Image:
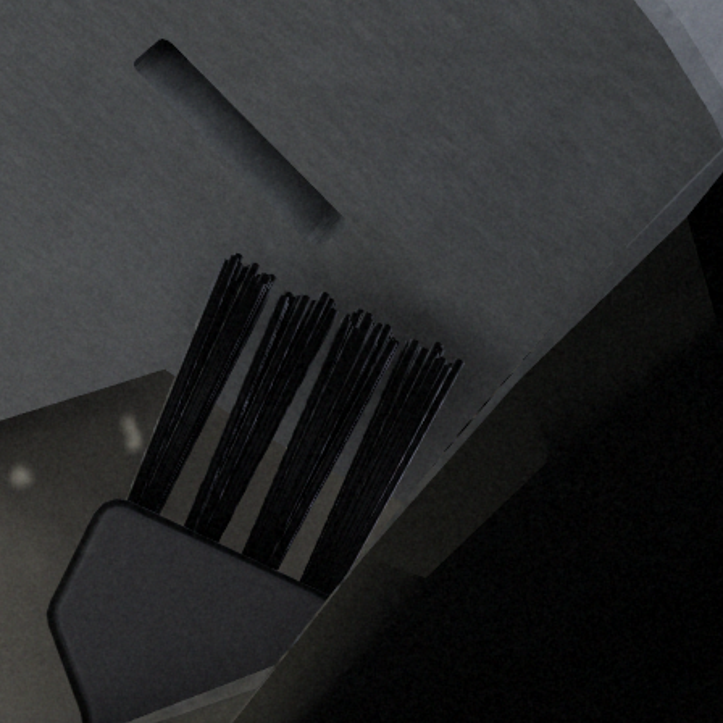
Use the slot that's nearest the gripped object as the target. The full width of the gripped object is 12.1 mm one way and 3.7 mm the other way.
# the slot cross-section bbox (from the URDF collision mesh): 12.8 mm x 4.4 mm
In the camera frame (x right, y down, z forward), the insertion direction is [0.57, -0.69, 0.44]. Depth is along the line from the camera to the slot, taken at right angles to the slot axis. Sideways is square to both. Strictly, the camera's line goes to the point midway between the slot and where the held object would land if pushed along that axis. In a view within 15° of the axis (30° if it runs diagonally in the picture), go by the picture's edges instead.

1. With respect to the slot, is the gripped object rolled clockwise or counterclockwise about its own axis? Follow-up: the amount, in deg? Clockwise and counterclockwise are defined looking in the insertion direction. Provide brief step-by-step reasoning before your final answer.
Across its leading end, its midline runs from [231, 247] to [465, 355]
Matched to the slot, that would run from [239, 237] to [451, 362]
So it's rolled about 20° counterclockwise
Answer: counterclockwise, 20 degrees
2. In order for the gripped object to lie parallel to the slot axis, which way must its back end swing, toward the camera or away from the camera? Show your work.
If it were straight, the gripped object would be seen about 62° from end-on
It's seen about 74° from end-on
Its back end leans 74 - 62 = 12° away from the camera, so its leading end points toward the camera
Answer: toward
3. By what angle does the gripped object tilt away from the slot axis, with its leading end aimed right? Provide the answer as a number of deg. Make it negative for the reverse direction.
-13
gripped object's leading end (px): [347, 301]
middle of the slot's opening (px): [241, 145]
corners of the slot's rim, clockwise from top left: [129, 65], [163, 35], [354, 226], [313, 247]
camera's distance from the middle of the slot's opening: 9.2 cm
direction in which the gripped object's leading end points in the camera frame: [0.42, -0.87, 0.25]
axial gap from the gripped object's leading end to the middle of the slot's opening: 4.3 mm
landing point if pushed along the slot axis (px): [398, 238]
